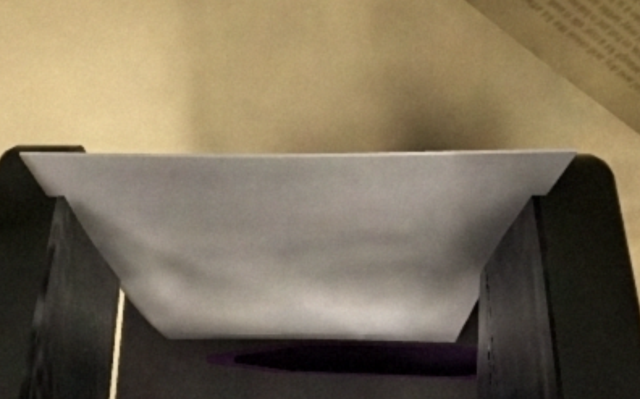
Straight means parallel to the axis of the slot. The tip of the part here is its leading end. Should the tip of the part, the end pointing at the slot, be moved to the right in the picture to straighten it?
No

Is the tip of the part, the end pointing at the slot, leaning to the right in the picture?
Yes

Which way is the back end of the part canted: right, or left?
It's canted left.

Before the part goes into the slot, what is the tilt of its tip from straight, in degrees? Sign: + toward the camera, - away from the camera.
-6°

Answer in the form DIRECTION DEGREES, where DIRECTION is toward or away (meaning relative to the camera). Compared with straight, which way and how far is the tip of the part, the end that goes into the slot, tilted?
away 6

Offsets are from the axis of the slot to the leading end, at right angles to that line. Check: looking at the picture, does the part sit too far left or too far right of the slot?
Too far left

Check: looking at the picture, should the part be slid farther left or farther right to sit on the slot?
Farther right
